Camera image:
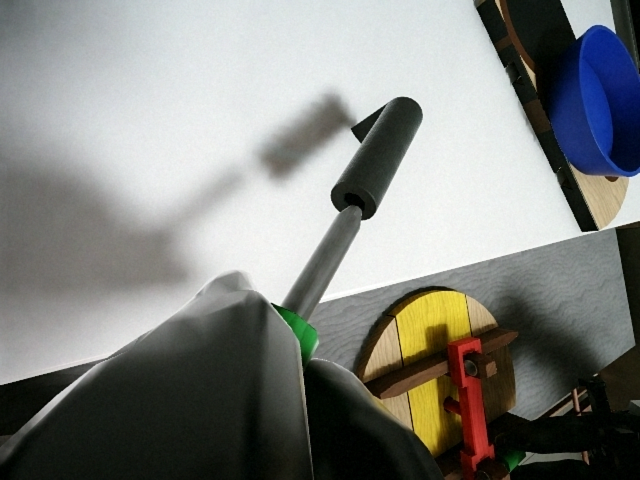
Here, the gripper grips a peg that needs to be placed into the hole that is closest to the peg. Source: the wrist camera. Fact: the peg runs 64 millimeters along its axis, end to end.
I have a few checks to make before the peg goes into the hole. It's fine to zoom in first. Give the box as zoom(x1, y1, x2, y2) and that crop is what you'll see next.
zoom(280, 150, 420, 290)
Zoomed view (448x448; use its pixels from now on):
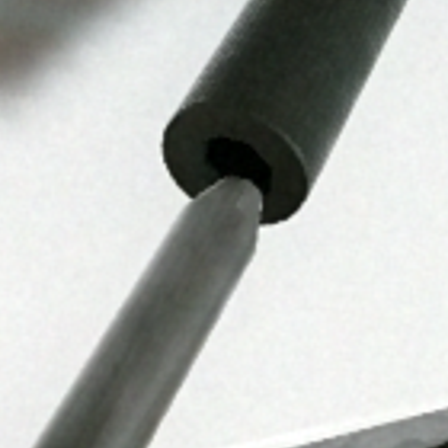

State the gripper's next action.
Shift the peg 1.8 mm to the left and 5.5 mm further from the camera. Then push it straight in.

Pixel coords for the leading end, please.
[242, 191]

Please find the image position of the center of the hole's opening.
[232, 169]

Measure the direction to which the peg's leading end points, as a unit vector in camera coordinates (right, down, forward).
[0.45, -0.71, 0.54]

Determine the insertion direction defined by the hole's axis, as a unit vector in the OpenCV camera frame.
[0.44, -0.72, 0.54]

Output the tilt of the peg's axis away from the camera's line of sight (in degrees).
50°

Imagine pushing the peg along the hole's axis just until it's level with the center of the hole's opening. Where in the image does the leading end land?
[268, 144]
